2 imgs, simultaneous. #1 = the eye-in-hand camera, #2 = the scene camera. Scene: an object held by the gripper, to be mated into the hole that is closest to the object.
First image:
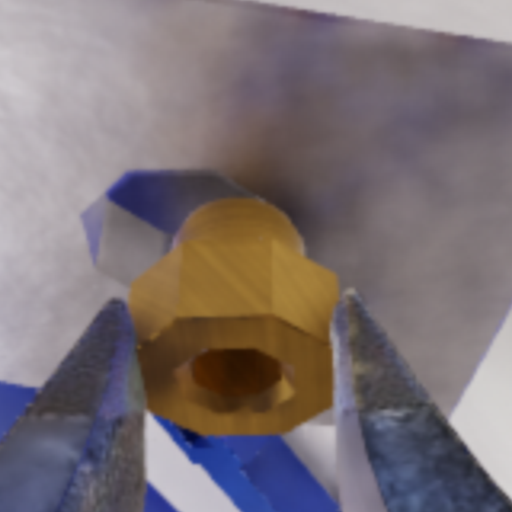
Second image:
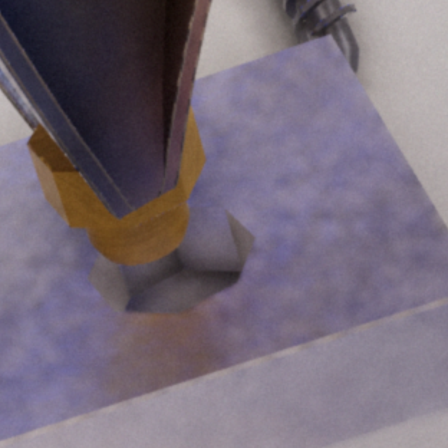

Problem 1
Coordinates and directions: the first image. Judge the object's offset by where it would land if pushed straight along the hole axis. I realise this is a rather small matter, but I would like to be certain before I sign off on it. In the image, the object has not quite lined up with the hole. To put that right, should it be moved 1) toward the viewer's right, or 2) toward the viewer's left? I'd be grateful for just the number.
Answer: 2
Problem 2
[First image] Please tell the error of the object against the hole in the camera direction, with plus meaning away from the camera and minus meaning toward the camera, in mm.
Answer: -2 mm
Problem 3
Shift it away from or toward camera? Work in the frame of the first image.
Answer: Away
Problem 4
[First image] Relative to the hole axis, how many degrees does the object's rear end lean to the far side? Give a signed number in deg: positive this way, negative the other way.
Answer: 1
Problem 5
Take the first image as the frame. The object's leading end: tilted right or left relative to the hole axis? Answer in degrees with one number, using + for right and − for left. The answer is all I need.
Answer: 0
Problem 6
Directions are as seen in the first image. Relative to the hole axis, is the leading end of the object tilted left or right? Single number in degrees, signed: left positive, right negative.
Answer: 0
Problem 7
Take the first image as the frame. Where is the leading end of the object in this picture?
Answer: (238,235)
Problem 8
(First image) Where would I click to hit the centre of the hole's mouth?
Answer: (182,240)
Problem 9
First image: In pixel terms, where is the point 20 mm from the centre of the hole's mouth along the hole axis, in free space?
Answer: (171,369)
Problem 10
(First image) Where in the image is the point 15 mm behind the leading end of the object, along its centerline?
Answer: (236,332)
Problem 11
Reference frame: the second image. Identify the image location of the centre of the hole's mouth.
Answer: (170,258)
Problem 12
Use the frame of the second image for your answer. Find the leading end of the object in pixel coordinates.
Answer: (143,237)
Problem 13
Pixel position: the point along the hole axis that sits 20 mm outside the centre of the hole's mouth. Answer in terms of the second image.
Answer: (136,154)
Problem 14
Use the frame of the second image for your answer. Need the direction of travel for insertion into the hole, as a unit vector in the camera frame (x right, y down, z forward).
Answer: [0.32, 0.77, 0.55]
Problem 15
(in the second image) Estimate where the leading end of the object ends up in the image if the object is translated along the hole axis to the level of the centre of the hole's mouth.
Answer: (143,239)
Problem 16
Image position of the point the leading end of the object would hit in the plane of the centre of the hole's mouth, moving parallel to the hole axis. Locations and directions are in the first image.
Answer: (238,232)
